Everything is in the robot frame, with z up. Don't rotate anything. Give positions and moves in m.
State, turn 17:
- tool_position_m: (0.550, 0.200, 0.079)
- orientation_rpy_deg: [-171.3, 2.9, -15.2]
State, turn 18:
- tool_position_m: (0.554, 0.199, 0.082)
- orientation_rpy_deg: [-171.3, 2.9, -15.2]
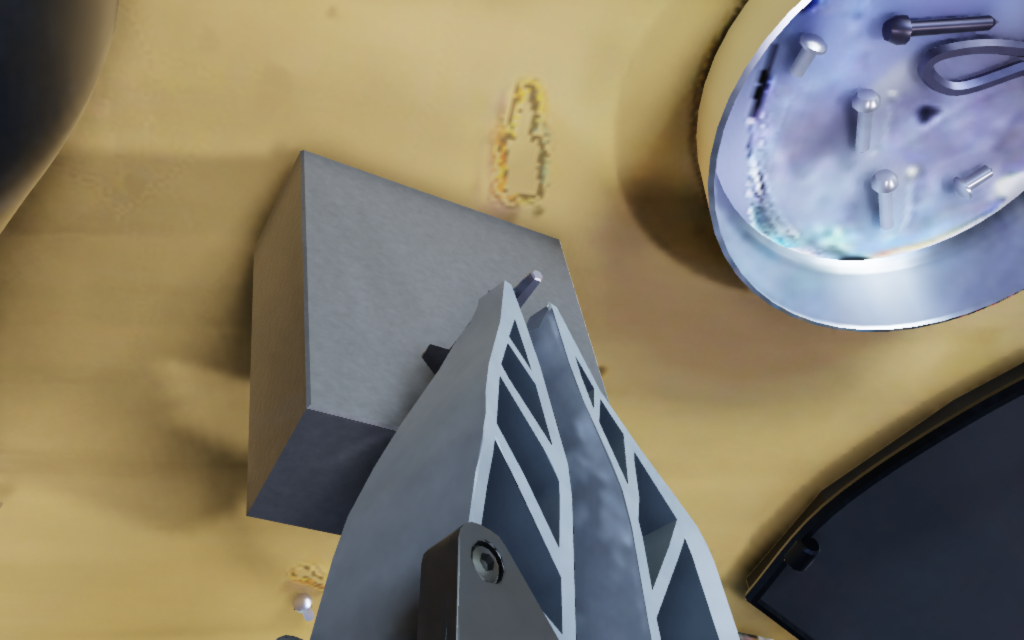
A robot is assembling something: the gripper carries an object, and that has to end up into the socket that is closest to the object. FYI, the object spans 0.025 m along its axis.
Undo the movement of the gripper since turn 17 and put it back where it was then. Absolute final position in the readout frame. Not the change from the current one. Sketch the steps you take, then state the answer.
Now at (0.554, 0.199, 0.082)
Move by (-0.004, 0.001, -0.003)
x: 0.554 - 0.004 = 0.550
y: 0.199 + 0.001 = 0.200
z: 0.082 - 0.003 = 0.079
Answer: (0.550, 0.200, 0.079)
